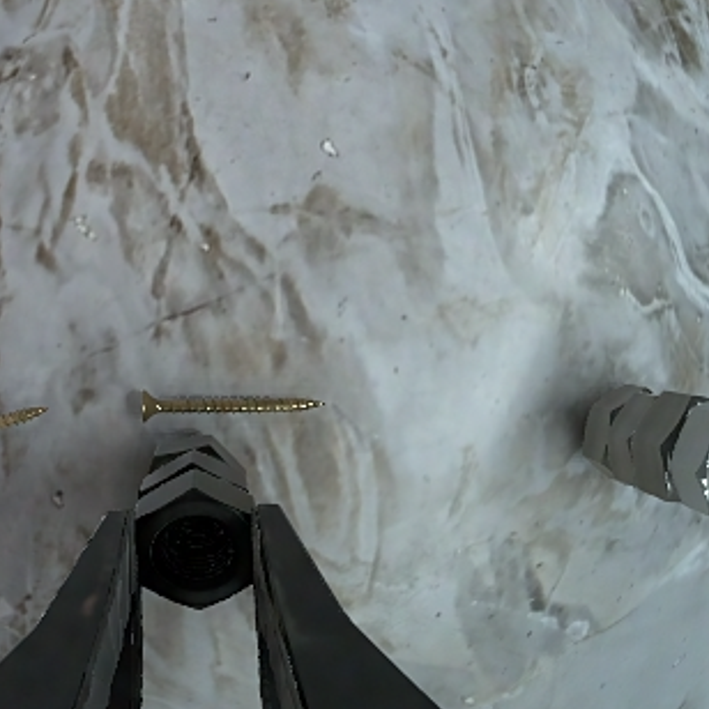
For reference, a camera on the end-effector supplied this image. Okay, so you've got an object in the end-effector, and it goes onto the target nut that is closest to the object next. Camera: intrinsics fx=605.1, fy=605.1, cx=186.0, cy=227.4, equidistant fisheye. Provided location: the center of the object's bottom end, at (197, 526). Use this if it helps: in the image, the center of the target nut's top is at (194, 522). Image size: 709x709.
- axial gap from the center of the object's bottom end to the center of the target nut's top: 2 mm
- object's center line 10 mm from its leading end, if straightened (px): (195, 547)

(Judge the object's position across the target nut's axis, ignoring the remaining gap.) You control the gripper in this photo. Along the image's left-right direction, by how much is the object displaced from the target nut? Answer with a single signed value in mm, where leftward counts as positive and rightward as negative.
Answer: -1 mm

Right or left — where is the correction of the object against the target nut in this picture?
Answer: Left

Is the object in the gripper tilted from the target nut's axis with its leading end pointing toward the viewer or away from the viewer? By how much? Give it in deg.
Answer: 2 degrees toward
